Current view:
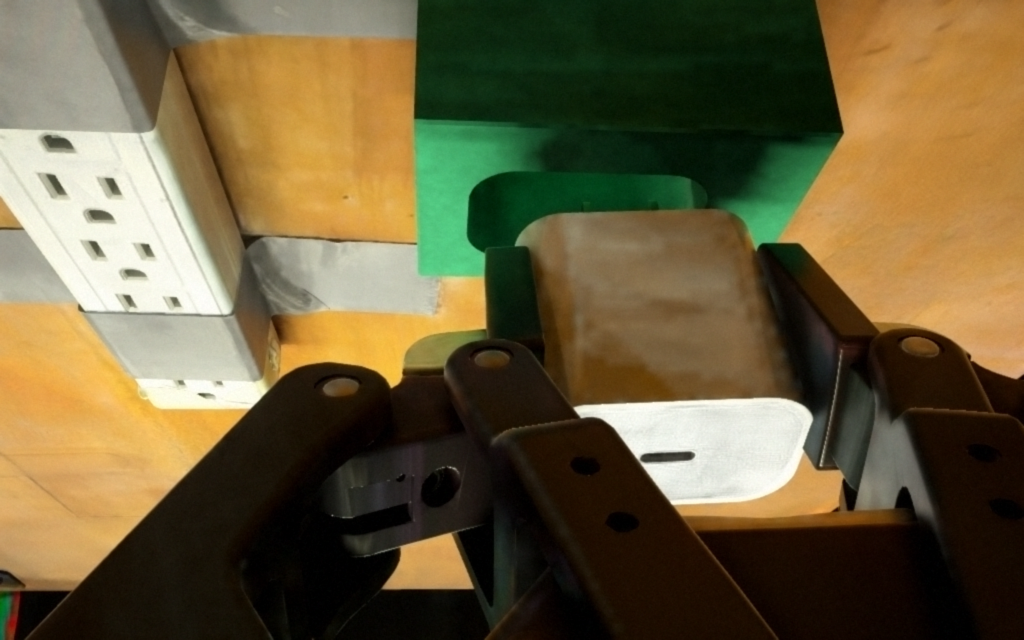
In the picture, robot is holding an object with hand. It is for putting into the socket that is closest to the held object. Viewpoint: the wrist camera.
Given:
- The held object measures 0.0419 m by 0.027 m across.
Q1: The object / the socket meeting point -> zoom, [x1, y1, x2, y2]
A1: [430, 70, 1000, 640]
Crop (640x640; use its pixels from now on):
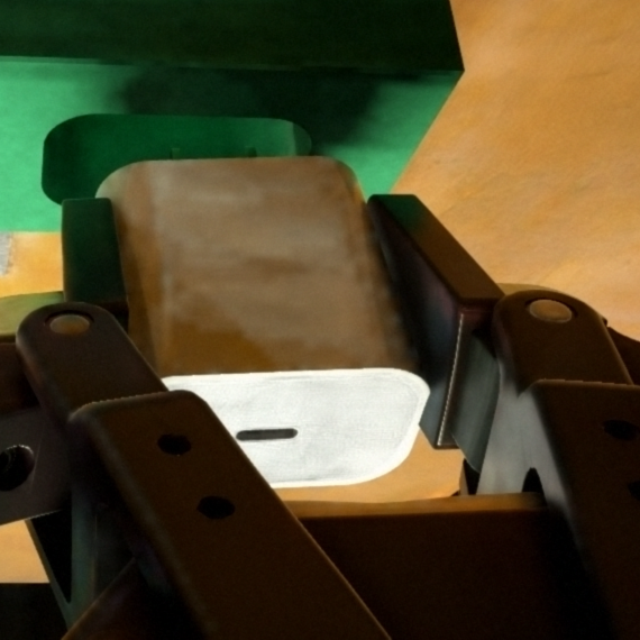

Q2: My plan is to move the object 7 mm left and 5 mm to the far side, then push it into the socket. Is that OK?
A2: No. Swing the object's rear end 4° left and 16° to the far side, pivoting on its leading end. Turn it 3° clockwise, as seen from its rear end. Then make that move, and slide it straight in.

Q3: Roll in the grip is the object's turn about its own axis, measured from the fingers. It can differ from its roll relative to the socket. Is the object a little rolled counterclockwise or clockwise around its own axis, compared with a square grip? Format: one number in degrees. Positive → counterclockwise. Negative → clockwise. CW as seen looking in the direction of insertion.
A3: 1

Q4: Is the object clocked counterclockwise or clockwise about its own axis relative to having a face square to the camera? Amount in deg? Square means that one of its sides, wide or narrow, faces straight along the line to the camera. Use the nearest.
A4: 14° clockwise
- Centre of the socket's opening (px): (172,167)
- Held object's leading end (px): (210,156)
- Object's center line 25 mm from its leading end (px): (231,260)
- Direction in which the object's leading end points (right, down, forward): [-0.06, -0.73, 0.68]
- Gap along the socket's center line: 2 mm
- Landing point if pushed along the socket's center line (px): (209,147)
